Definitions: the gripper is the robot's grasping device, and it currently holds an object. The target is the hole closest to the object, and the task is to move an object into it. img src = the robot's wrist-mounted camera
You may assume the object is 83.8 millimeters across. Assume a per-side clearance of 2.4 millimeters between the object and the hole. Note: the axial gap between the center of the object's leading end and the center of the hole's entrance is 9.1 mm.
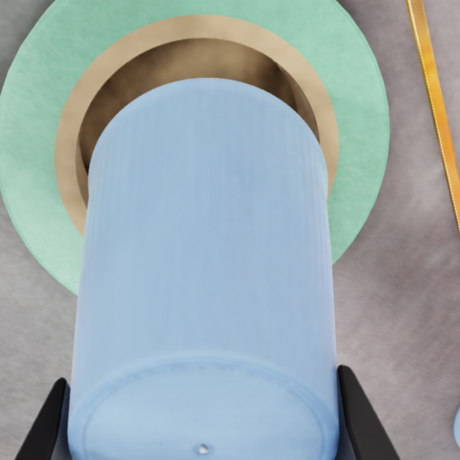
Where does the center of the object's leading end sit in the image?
[208, 193]
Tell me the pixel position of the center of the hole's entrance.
[201, 166]
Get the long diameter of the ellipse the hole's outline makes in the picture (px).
247
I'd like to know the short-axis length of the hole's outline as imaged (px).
231
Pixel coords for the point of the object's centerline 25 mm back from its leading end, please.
[207, 232]
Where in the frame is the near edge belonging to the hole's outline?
[158, 45]
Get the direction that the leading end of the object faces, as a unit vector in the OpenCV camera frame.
[0.00, -0.58, 0.81]
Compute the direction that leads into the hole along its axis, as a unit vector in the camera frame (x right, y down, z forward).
[-0.15, -0.48, 0.86]
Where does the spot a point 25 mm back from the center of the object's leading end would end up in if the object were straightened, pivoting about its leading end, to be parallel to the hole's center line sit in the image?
[219, 224]
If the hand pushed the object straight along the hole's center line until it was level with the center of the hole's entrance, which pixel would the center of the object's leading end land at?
[204, 183]
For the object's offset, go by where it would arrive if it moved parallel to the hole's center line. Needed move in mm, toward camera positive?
6.8 mm
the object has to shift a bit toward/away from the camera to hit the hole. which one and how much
toward, 6.8 mm
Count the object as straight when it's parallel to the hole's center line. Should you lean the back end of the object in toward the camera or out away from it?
toward
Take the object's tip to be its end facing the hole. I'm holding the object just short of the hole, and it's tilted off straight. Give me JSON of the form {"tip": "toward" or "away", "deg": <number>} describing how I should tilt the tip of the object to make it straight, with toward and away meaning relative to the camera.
{"tip": "away", "deg": 4}
